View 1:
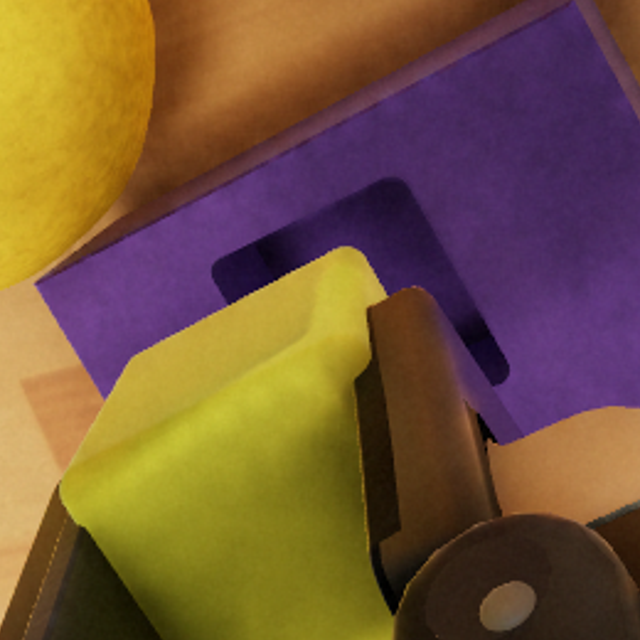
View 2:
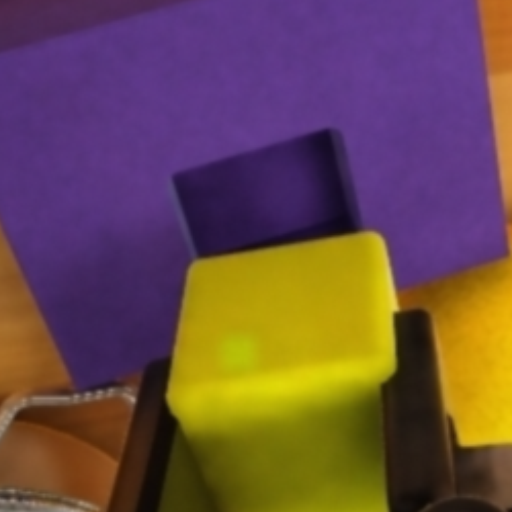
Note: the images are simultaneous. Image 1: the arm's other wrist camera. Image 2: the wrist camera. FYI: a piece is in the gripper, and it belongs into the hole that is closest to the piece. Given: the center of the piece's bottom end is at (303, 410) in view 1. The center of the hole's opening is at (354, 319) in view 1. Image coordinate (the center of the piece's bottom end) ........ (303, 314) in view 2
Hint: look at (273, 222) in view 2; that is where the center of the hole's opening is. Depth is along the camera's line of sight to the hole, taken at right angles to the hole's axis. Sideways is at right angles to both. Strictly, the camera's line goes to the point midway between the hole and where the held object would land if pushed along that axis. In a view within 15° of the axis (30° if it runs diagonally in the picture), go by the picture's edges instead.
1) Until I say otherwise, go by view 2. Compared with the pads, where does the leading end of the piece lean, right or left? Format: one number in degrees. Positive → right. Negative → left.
0
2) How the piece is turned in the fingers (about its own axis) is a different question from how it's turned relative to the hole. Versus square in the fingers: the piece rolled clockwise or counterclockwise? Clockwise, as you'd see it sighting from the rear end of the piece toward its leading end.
Clockwise
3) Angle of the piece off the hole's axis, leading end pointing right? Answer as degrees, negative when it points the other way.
13
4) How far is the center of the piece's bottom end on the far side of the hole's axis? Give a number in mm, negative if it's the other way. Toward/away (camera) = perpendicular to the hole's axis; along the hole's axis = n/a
0
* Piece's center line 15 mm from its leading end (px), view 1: (294, 477)
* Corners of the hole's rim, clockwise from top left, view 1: (204, 265), (399, 170), (516, 377), (315, 453)
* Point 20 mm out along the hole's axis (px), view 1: (317, 391)
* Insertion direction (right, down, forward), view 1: [0.32, -0.27, 0.91]
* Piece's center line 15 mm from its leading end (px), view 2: (302, 384)
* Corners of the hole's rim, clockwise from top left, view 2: (163, 176), (340, 124), (371, 263), (210, 313)
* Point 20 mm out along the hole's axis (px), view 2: (296, 292)
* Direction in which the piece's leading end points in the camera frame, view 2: [-0.02, -0.52, 0.85]
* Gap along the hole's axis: 25 mm
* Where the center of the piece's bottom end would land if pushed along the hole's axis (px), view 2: (273, 224)
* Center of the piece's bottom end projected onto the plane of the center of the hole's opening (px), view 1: (353, 316)
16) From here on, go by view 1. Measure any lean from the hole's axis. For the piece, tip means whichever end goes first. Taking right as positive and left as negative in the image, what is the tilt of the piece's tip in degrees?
-9°
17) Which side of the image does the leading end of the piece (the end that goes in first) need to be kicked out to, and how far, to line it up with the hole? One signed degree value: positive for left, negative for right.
-9°
